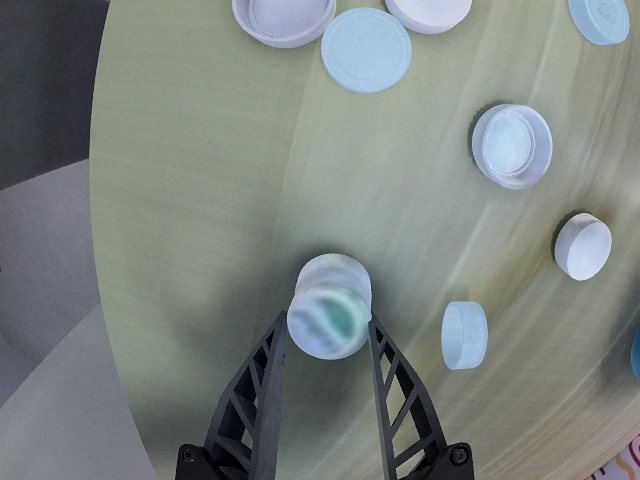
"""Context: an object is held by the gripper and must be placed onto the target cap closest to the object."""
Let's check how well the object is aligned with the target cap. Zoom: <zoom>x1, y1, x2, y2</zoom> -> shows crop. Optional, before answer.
<zoom>270, 240, 410, 380</zoom>
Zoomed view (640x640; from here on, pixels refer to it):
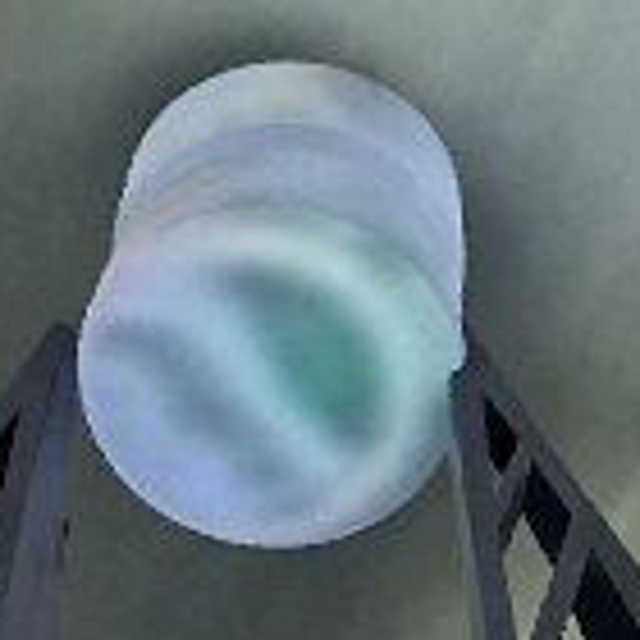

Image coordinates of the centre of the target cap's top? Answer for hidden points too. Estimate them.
(286, 278)

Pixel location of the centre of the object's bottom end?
(281, 316)

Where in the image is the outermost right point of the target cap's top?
(462, 294)

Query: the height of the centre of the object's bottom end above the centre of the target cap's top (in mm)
6.5 mm

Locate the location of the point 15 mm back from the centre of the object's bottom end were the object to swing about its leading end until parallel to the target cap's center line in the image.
(270, 421)

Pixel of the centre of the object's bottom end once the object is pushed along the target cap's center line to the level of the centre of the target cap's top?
(285, 276)

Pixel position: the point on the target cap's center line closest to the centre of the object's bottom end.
(282, 319)

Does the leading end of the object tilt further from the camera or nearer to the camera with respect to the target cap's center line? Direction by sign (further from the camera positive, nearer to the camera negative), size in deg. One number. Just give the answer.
12.2

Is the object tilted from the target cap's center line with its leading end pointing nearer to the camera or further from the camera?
further

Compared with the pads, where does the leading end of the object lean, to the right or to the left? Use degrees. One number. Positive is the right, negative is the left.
0.9

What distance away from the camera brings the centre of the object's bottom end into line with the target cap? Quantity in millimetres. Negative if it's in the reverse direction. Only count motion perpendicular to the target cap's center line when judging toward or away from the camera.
0.3
